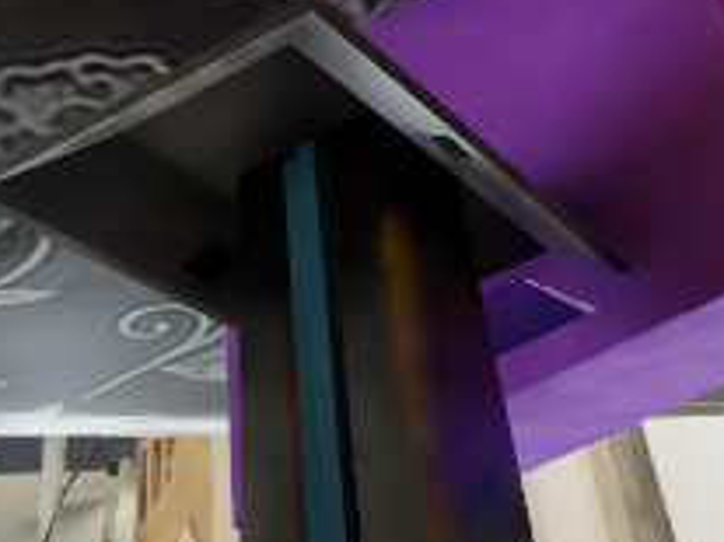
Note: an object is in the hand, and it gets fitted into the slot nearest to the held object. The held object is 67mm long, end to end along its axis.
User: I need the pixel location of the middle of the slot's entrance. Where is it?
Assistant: (457, 341)

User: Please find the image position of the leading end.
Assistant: (486, 302)

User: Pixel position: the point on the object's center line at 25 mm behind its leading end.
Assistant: (380, 231)

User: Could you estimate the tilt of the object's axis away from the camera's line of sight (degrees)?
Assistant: 35.8

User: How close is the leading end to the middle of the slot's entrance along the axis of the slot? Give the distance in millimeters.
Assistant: 2 mm

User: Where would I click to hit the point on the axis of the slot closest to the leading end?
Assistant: (450, 338)

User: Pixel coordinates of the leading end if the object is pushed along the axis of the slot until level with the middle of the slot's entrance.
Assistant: (492, 305)

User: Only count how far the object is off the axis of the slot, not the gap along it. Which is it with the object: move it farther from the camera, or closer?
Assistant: Move it farther from the camera, 3 mm.

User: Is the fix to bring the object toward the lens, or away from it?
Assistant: Away from the lens, 3 mm.

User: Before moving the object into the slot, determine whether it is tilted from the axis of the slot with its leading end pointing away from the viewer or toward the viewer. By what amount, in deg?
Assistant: 1.4° away

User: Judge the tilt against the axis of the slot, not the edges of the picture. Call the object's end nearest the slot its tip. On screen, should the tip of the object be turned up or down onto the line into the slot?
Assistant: up

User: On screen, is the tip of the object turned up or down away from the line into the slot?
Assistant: down

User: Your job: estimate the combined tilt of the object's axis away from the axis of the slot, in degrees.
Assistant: 4.7
